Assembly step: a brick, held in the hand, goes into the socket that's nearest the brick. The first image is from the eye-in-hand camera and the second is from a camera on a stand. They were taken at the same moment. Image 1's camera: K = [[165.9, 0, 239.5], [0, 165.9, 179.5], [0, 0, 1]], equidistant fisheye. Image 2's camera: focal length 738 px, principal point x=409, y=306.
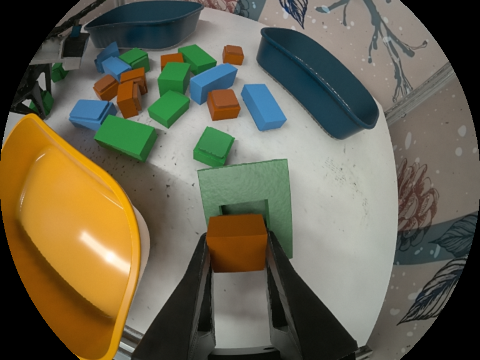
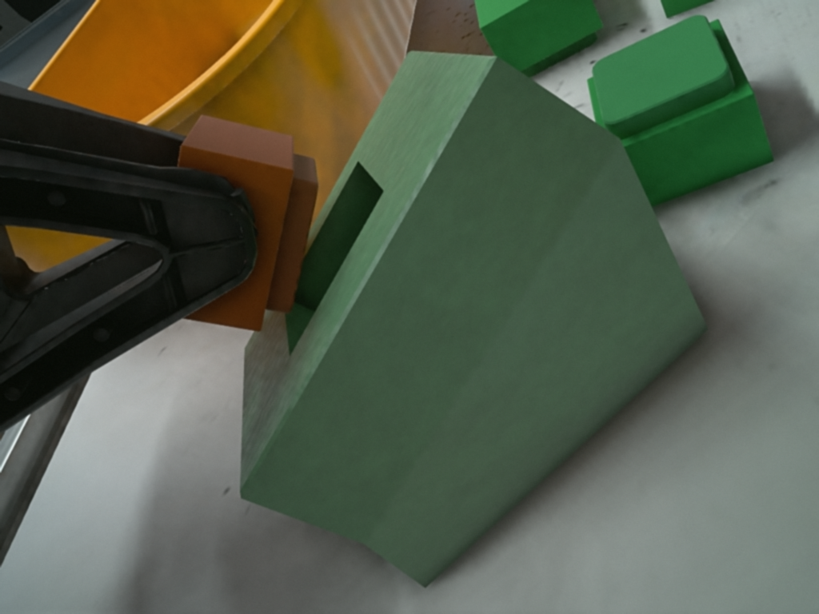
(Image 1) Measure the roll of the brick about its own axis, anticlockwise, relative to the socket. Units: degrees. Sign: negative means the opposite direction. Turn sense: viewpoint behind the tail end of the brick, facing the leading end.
-5
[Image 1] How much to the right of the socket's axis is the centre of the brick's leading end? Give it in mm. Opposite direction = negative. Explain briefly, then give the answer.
Leading end at x=236, y=229, socket at x=246, y=225
Gap along the axis ≈ 4.4 mm
Pushed straight in, it lands at x=236, y=227
Its miss has a component of 10.1 px to the left
Scale that way ≈ 1.43 px/mm
Offset = 10.1 / 1.43 = 7.1 mm
So: -7.1
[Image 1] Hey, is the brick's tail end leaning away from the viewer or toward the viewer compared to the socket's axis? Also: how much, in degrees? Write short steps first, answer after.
Leading end at x=236, y=229
20 mm back along its center line: x=237, y=251
If it were straight, that would be at x=237, y=243
The difference has a component of 8.4 px away from the viewer
At about 1.48 px/mm, that's 8.4 / 1.48 = 5.7 mm
Its tail end leans asin(5.7 / 20) = 17° that way, so its leading end points toward the viewer
So: 17 degrees away
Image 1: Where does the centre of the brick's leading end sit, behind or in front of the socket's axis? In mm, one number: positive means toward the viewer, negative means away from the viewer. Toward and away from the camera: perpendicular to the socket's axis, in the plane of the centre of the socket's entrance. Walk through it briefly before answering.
Image 1: leading end at x=236, y=229, socket at x=246, y=225
Image 2: leading end at x=303, y=233, socket at x=326, y=250
Let g be the gap along the axis, d the offset away from image 1's camera, and s the offset to the right in image 1
s ≈ -7.1 mm
In image 1 it looks 1.7 mm out along the axis: 0.38 g + 0.92 d + 0.07 s = 1.7
In image 2 it looks 5.7 mm out along the axis: 0.98 g + 0.04 d - 0.2 s = 5.7
Solving: g = 4.3 mm, d = 0.6 mm
So: -0.6
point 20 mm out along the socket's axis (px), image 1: x=249, y=237
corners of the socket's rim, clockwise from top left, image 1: x=218, y=205, x=267, y=198, x=271, y=242, x=226, y=248
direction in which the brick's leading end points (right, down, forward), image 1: [-0.05, -0.39, 0.92]
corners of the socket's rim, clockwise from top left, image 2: x=358, y=160, x=384, y=191, x=289, y=356, x=282, y=296
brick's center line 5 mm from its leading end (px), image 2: x=278, y=228
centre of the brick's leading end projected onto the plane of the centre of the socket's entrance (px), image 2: x=322, y=243
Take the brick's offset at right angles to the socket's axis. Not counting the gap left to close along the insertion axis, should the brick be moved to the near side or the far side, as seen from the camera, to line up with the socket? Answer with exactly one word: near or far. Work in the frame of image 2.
near
